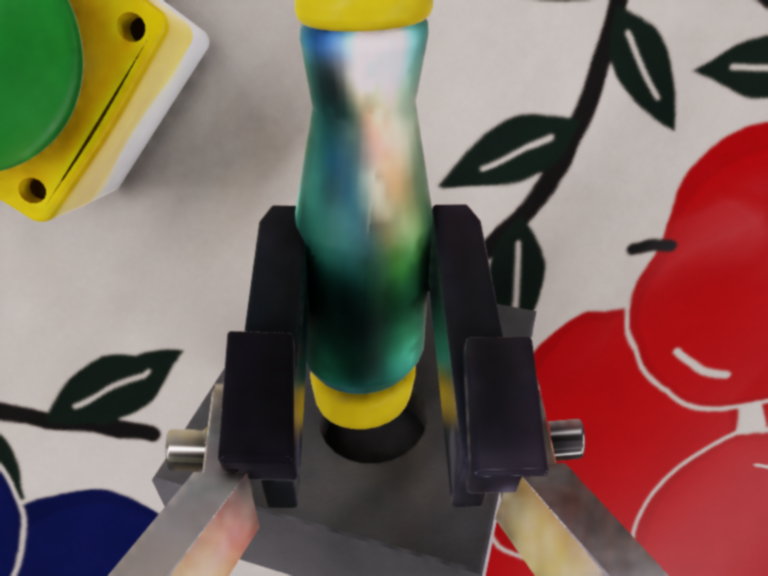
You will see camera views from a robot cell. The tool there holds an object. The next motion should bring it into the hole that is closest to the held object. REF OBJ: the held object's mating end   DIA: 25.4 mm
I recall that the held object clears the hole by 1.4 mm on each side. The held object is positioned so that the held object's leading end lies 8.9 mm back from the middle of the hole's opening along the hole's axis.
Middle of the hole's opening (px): (373, 415)
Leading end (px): (363, 399)
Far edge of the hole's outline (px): (369, 373)
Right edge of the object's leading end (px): (410, 396)
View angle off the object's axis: 48°
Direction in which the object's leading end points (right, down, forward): [0.03, 0.84, 0.54]
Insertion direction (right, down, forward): [0.04, 0.75, 0.67]
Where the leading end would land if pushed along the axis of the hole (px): (365, 421)
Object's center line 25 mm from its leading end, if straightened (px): (356, 327)
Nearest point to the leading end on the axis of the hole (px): (371, 393)

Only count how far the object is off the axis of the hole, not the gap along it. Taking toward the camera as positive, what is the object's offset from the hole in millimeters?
1.8 mm

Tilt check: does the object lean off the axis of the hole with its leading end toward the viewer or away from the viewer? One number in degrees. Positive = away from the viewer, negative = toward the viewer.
-9

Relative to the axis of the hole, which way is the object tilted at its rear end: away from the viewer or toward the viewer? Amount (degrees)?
Away, 9°

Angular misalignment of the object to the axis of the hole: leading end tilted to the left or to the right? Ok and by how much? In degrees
Left, 1°
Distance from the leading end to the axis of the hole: 2.8 mm
